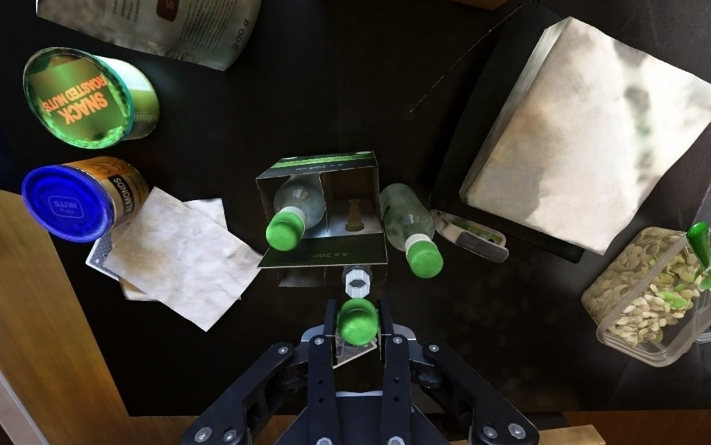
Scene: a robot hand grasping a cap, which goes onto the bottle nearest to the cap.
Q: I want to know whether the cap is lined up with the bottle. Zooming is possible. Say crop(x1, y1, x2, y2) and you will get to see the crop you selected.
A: crop(300, 230, 410, 340)
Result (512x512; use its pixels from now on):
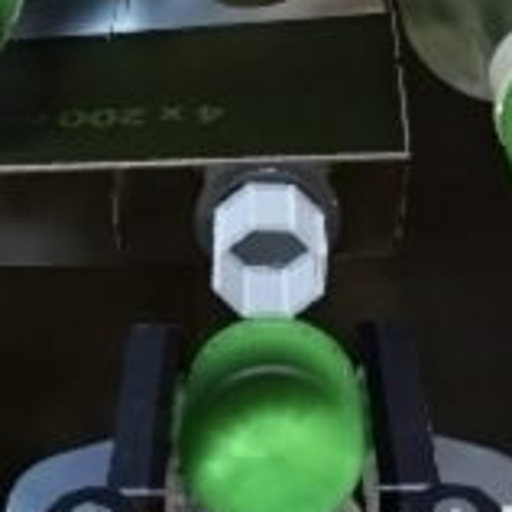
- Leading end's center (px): x=271, y=399
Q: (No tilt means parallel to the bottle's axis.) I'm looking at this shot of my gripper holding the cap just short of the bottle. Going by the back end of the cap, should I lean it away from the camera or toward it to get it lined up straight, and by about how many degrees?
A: Away from the camera, 15°
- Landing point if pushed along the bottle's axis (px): x=268, y=263
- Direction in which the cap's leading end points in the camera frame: [0.00, -0.11, 0.99]
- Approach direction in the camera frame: [-0.01, -0.37, 0.93]
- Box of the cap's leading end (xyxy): [184, 315, 358, 482]
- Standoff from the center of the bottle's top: 35 mm
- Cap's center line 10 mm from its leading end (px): x=272, y=430
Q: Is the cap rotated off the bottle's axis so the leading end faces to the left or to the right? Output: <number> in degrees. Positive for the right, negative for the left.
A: 0
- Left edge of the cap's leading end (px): x=184, y=401
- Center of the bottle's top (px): x=269, y=271
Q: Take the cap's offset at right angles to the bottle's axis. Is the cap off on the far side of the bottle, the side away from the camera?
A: No
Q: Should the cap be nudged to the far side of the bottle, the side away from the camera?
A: Yes
